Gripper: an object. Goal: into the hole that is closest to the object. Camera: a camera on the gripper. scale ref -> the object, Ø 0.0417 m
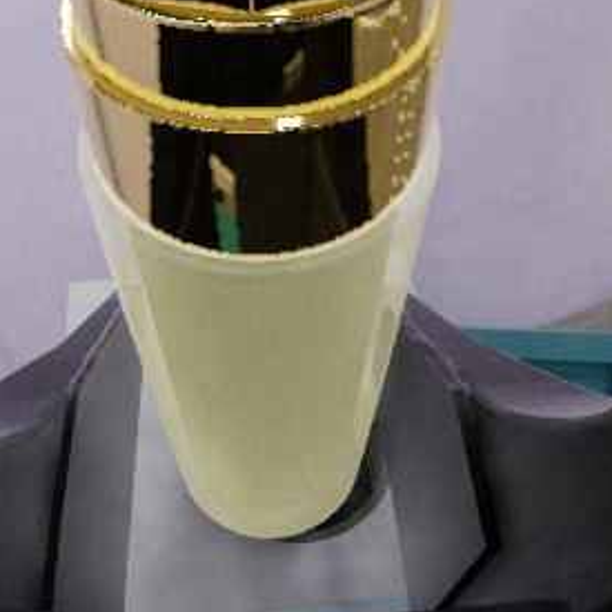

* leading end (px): (269, 454)
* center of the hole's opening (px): (298, 450)
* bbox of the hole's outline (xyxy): [212, 374, 384, 532]
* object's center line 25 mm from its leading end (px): (268, 415)
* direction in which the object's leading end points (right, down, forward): [0.00, 0.65, 0.76]
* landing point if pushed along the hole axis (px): (270, 467)
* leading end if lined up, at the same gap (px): (298, 437)
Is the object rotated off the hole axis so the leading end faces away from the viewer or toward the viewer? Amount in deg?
1 degree away
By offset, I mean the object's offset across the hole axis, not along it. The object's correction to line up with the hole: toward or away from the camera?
Away
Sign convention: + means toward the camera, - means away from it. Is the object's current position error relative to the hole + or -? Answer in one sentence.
The error is +.
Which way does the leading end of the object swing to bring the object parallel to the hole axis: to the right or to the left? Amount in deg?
1 degree right
